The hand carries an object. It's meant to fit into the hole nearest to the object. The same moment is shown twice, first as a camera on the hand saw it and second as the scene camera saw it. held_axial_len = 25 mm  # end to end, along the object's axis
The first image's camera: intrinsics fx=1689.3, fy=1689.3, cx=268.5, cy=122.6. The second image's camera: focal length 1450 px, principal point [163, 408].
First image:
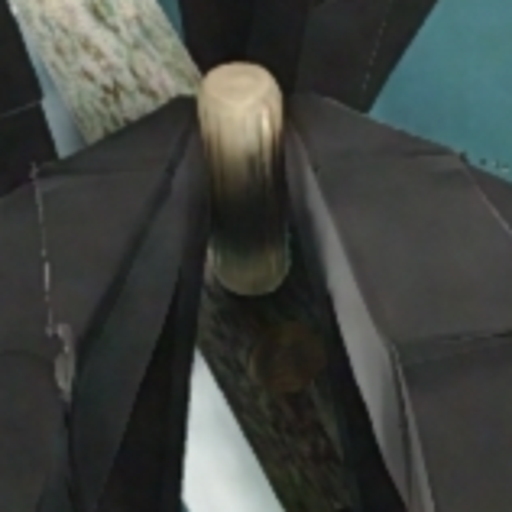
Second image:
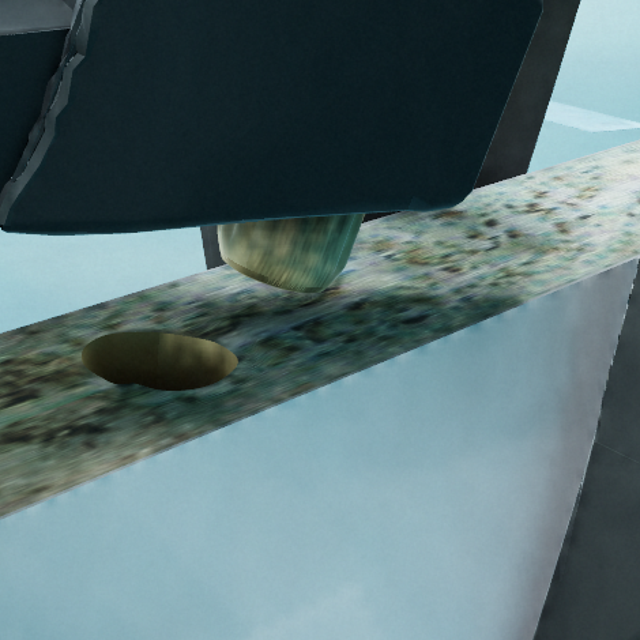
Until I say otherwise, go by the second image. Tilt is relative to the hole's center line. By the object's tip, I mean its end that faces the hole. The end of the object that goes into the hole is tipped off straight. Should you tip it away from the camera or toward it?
away

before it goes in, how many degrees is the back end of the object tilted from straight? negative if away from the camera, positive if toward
-6.8°

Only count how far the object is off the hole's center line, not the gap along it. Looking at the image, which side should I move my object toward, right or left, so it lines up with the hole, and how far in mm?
Left, 5.7 mm

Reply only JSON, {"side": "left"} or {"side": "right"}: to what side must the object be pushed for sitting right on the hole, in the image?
{"side": "left"}

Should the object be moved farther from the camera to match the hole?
No

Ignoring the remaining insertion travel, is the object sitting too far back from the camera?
Yes.

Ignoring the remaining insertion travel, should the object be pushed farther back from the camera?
No.

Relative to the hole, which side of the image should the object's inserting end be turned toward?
Right

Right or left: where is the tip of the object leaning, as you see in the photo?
left

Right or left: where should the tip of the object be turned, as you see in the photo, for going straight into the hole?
right
